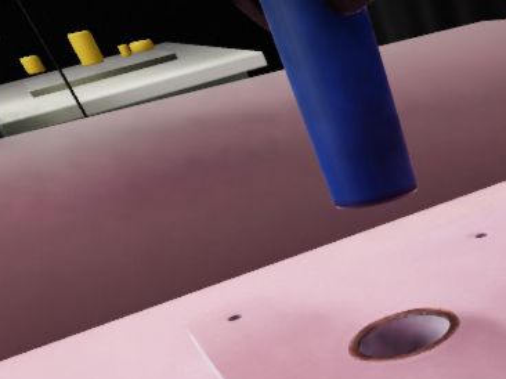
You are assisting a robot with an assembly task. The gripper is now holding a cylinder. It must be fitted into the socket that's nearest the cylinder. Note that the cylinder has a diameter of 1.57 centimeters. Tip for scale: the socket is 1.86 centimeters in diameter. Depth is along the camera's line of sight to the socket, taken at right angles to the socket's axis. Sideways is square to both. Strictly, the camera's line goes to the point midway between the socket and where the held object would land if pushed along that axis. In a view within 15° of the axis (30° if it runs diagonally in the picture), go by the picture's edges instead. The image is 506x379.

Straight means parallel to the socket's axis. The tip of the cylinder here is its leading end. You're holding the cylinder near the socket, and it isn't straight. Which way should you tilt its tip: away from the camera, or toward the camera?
away
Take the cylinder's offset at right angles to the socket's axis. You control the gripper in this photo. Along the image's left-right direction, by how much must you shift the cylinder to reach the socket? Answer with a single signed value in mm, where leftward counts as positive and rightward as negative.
+3.8 mm
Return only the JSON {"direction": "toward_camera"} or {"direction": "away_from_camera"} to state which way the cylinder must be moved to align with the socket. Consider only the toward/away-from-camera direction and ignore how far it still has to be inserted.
{"direction": "toward_camera"}
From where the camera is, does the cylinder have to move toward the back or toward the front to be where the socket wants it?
front
